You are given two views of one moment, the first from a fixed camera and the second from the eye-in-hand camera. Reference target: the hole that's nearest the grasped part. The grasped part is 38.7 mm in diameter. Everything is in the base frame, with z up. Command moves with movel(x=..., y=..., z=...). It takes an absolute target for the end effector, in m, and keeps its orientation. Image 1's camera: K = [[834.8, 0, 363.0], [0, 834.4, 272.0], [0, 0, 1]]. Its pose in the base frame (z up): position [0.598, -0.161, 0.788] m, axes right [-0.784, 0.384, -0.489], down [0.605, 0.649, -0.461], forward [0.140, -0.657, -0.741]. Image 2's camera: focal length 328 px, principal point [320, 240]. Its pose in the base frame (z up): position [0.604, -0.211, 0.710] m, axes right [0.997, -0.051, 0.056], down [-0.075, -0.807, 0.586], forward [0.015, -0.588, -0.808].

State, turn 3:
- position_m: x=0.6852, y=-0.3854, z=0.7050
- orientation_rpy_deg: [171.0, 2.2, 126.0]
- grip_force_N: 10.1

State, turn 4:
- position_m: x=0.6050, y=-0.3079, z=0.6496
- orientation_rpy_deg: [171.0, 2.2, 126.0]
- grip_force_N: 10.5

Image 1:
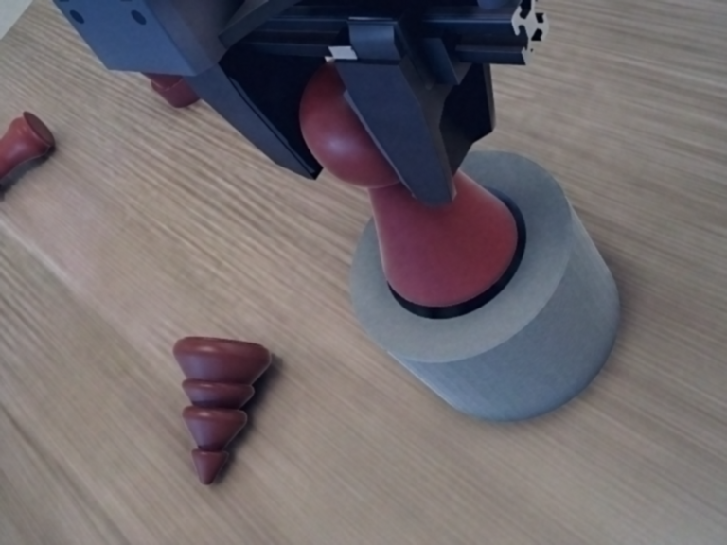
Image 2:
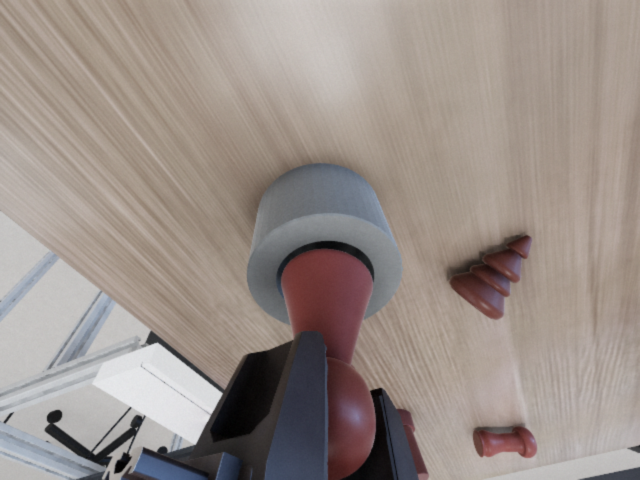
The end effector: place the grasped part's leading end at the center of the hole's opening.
movel(x=0.6045, y=-0.3102, z=0.6464)
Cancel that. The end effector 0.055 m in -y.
movel(x=0.6050, y=-0.3629, z=0.6496)
